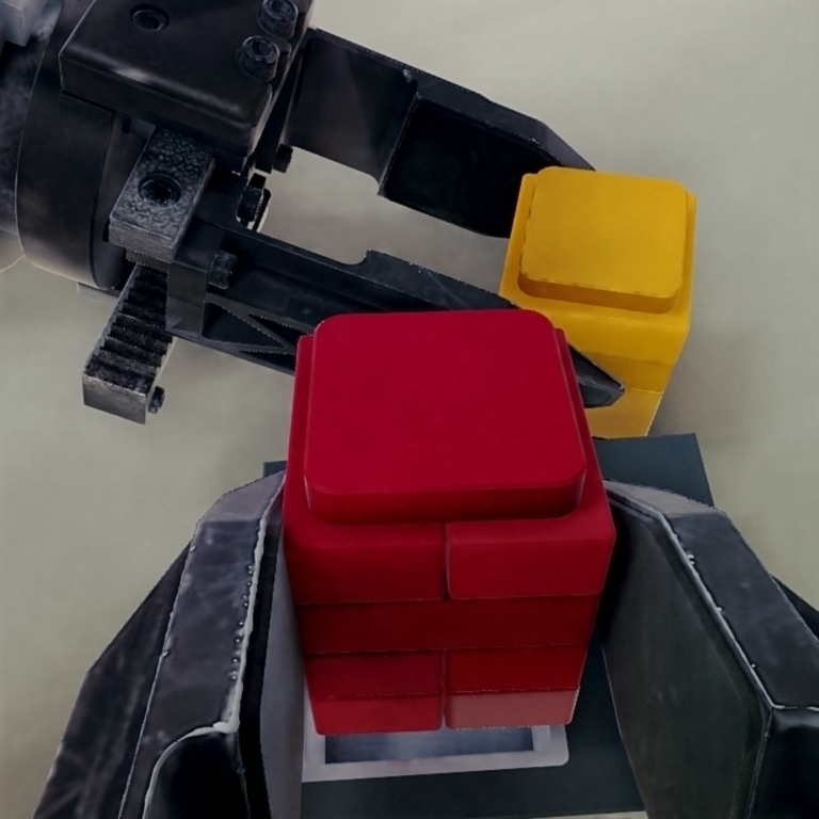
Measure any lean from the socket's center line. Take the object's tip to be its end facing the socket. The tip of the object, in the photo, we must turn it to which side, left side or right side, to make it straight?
right

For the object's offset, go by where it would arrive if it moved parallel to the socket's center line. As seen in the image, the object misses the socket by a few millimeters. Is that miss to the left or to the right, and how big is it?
To the right, 2.3 mm

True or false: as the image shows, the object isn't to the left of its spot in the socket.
True

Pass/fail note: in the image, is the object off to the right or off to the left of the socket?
Off to the right

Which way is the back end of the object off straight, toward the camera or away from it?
Away from the camera, by 15°.

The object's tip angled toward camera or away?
toward
